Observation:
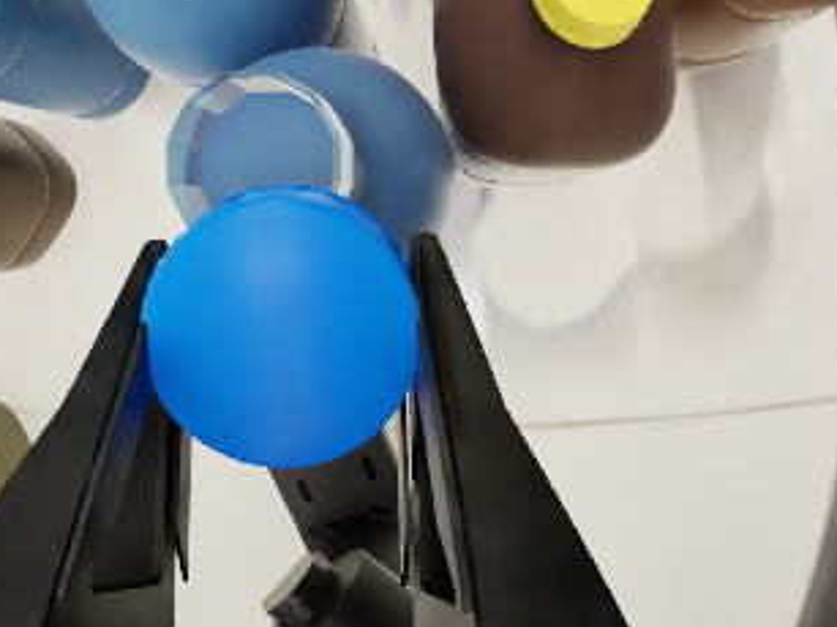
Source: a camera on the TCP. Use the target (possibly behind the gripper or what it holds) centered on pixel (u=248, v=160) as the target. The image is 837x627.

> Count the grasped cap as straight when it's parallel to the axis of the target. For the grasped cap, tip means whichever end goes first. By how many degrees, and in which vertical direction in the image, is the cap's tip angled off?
5.4° up
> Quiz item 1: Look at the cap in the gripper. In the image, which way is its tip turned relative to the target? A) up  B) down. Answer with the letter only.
A
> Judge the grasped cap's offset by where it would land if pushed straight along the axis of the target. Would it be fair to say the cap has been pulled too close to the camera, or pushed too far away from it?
pulled
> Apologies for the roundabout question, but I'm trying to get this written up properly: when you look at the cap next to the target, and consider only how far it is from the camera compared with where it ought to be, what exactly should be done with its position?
Move it farther from the camera
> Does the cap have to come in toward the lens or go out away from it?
out
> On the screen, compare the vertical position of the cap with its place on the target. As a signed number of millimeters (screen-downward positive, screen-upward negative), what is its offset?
+27.8 mm
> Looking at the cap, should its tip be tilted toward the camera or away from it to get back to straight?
toward
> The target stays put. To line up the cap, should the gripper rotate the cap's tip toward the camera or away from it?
Rotate the tip 9.9° toward the camera.
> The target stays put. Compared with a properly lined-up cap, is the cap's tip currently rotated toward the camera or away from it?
The tip is rotated 9.9° away from the camera.
